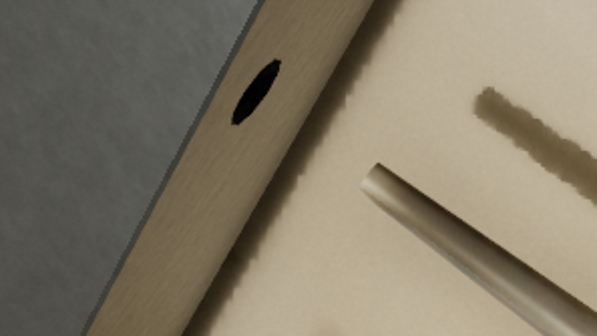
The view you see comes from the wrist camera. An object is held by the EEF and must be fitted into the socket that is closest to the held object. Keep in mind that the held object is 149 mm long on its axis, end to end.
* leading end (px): [368, 176]
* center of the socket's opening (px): [256, 92]
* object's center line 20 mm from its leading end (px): [515, 284]
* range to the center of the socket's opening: 17.0 cm
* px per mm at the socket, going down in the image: 9.2
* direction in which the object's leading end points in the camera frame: [-0.81, -0.59, 0.06]
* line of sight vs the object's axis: 82 degrees
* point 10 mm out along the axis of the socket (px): [330, 145]
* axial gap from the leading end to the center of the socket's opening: 15.1 mm
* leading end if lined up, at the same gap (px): [368, 172]
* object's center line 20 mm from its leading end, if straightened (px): [516, 282]
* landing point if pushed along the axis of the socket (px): [258, 97]

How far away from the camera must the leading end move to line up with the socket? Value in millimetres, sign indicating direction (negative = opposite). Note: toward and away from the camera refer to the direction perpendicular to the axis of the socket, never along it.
-2.2

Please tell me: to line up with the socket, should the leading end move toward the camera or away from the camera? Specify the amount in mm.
toward, 2.2 mm
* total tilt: 1 degree
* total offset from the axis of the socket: 2.2 mm
